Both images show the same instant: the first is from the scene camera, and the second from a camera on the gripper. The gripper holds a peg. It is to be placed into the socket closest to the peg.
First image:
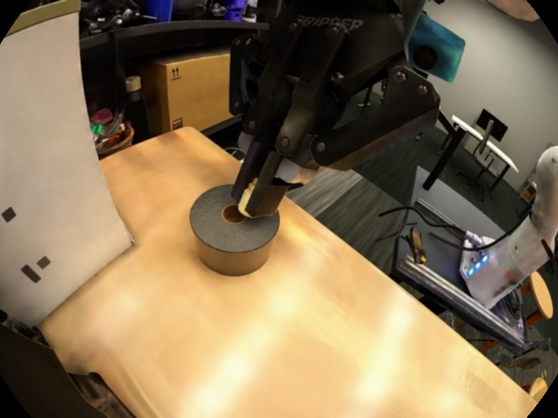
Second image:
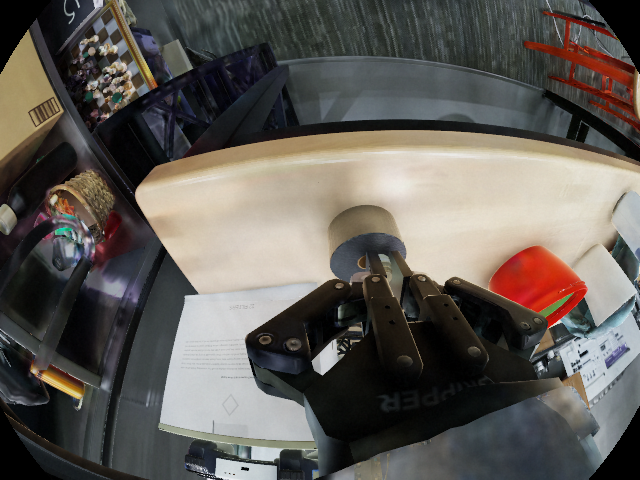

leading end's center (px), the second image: x=380, y=262
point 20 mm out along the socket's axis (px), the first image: x=236, y=189
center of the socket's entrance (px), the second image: x=368, y=261
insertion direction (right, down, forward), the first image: [-0.19, 0.68, 0.71]

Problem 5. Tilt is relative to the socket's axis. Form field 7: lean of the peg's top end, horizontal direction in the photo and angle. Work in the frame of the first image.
Right, 14°

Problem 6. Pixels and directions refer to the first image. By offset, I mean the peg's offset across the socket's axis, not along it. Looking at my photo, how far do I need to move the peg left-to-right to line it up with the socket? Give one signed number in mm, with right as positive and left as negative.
-8 mm

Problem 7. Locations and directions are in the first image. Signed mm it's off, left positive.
-8 mm

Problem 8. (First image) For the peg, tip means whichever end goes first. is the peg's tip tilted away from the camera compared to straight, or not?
no

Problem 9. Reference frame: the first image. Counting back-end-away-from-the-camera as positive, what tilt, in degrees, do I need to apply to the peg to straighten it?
-18 degrees
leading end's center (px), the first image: x=248, y=211

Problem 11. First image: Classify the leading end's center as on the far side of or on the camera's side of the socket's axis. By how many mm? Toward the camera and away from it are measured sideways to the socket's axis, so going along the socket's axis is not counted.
2 mm to the camera's side
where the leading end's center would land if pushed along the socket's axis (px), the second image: x=378, y=256
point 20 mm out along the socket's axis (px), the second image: x=373, y=284
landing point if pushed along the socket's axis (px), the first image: x=247, y=216
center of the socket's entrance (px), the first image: x=235, y=213

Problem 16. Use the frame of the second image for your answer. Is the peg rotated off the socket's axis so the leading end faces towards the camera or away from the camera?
away

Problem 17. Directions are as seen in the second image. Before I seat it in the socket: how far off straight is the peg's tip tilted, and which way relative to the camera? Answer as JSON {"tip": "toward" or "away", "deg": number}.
{"tip": "away", "deg": 23}
